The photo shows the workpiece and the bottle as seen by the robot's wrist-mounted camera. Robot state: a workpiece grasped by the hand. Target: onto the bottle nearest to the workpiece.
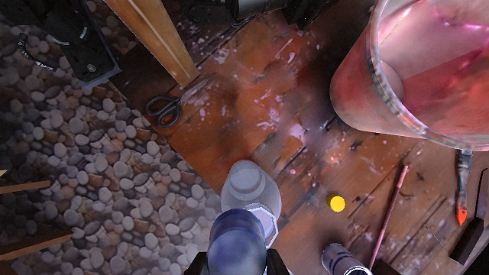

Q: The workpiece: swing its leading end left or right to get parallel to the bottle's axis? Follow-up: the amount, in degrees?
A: 0 degrees

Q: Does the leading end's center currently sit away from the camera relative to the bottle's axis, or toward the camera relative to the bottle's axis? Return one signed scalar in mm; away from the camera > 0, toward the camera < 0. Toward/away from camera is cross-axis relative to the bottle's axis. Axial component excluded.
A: 0.3

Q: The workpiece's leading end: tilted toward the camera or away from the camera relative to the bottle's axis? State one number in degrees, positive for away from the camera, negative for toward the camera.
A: -2
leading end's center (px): [237, 236]
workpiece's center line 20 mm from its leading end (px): [236, 259]
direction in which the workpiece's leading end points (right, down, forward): [-0.03, 0.04, 1.00]
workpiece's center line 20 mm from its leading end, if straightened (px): [236, 258]
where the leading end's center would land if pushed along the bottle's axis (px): [237, 232]
